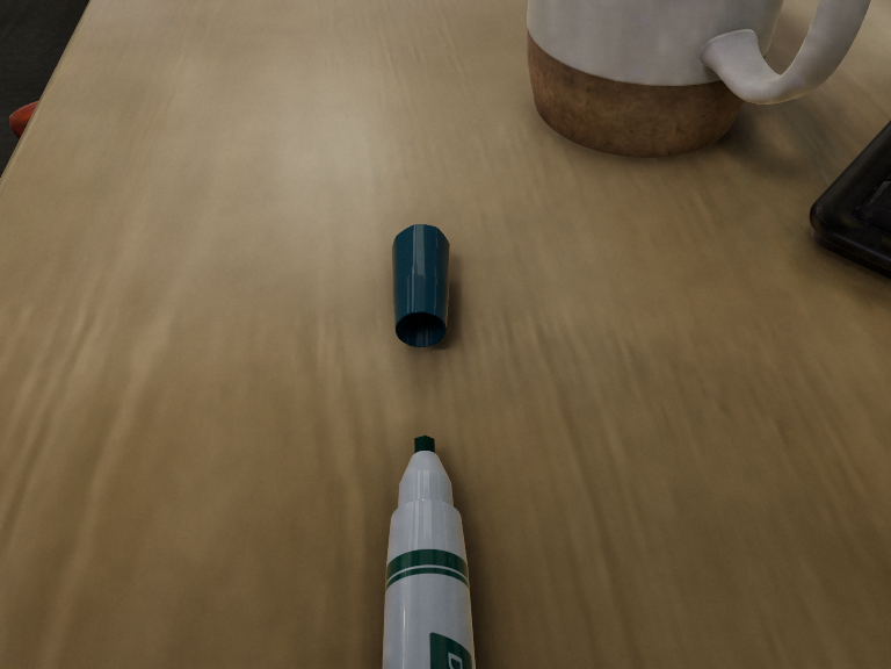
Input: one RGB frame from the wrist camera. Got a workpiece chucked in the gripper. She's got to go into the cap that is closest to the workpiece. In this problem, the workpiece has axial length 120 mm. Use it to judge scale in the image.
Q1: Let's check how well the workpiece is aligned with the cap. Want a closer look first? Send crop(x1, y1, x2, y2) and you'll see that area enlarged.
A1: crop(290, 250, 560, 520)
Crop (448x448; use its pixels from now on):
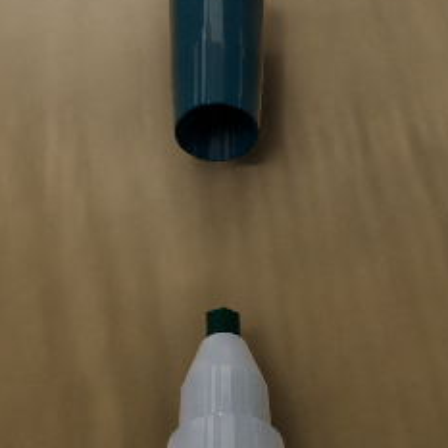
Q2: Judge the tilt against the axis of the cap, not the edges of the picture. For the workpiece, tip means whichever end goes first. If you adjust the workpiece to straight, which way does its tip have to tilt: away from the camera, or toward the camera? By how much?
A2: Toward the camera, 3 degrees
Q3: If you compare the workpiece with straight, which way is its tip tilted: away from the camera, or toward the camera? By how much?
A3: Away from the camera, 3 degrees
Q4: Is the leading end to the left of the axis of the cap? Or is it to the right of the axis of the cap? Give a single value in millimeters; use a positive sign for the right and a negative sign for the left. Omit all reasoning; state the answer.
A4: 0.4
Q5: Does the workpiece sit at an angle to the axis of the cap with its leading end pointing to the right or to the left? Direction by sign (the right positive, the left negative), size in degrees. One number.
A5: -1
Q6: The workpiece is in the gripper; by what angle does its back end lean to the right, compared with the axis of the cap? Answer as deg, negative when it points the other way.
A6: 1
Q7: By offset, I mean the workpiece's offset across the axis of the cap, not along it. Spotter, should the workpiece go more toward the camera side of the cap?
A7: Yes
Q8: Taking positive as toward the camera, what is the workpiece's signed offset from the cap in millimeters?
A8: -3.1 mm
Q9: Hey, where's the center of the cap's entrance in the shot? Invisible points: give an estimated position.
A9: [216, 132]
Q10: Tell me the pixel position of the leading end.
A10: [219, 309]
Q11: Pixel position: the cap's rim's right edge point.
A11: [256, 132]
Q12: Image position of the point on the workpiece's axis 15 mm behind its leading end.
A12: [220, 392]
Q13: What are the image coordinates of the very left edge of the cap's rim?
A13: [176, 132]
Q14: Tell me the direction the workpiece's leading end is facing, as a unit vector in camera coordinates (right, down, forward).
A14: [-0.03, -0.68, 0.73]
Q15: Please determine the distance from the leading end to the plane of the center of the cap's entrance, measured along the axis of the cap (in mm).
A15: 33.6
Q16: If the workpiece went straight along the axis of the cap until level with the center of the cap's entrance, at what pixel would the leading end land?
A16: [219, 145]
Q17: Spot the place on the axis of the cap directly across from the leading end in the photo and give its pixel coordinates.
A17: [216, 296]
